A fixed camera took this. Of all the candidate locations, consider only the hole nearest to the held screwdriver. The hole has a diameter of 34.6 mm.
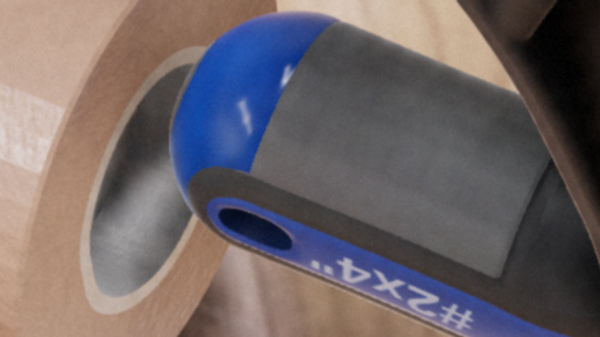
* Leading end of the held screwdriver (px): (188, 92)
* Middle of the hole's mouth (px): (155, 180)
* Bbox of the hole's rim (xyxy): [90, 63, 217, 297]
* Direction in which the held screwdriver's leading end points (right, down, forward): [-0.89, -0.38, 0.23]
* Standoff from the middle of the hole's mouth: 0.5 cm
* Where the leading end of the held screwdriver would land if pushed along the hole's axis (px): (155, 80)
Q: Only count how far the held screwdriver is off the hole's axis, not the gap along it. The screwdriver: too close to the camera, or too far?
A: Too close
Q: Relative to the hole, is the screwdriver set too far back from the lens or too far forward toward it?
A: Too far forward toward the lens, 12 mm.
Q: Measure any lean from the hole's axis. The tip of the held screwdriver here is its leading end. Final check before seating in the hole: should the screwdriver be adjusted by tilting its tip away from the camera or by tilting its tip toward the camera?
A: It should be adjusted by tilting its tip 8.0° away from the camera.
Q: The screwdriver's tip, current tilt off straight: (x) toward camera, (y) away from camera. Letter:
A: x
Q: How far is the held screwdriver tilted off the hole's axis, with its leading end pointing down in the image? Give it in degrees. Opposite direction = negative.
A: -1.5
